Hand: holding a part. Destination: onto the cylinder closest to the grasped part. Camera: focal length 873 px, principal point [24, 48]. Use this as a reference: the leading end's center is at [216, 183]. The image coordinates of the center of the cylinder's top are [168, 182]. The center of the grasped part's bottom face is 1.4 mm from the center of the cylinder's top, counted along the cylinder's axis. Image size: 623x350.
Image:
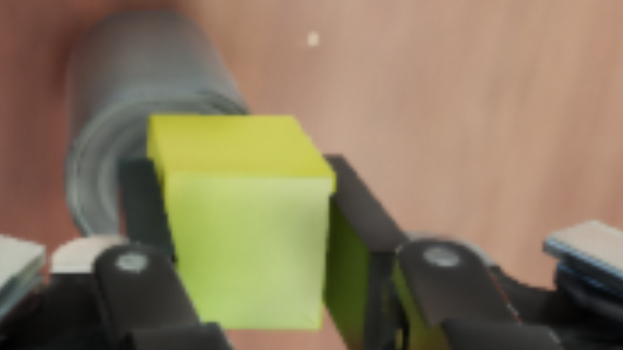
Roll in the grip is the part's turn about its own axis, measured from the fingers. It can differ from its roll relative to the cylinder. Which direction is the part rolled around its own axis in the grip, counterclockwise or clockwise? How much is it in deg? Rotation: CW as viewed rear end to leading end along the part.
clockwise, 2 degrees
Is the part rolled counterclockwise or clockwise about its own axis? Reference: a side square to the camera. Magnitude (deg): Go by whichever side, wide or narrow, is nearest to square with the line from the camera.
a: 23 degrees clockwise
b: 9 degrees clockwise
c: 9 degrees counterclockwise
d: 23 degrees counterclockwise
a
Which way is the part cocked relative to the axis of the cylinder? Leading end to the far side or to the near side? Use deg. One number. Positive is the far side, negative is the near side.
+2
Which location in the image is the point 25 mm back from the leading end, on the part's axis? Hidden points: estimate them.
[240, 243]
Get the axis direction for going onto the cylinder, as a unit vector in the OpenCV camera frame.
[0.05, -0.30, 0.95]
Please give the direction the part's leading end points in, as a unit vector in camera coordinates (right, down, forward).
[0.04, -0.27, 0.96]
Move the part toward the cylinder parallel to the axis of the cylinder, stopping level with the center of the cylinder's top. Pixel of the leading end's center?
[215, 180]
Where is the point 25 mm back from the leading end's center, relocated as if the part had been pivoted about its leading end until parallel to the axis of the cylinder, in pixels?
[239, 247]
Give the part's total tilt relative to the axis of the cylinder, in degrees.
2 degrees
